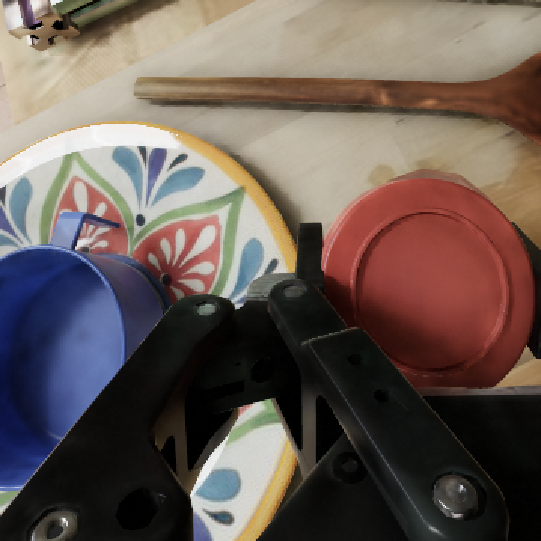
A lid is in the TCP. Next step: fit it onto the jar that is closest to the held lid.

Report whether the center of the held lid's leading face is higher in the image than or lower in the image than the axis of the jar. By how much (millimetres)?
lower, 13.5 mm
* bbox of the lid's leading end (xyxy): [316, 180, 512, 386]
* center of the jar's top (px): (430, 239)
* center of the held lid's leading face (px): (414, 279)

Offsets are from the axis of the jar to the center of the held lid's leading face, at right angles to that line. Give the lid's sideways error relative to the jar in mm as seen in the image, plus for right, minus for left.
-4.9 mm

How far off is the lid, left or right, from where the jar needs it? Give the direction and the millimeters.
4.9 mm left
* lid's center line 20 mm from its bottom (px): (430, 288)

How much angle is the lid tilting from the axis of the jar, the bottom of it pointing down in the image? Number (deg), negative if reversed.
-7

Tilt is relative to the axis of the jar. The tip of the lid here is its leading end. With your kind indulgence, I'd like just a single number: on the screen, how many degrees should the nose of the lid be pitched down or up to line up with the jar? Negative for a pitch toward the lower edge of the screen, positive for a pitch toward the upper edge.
-7°
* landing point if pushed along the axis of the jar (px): (417, 281)

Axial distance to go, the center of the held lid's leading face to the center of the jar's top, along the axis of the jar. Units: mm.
Unclear when looking along the axis: roughly 25 to 44 mm. A look from the side would settle it.
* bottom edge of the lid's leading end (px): (417, 386)

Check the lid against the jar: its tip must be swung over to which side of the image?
Right
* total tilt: 15 degrees
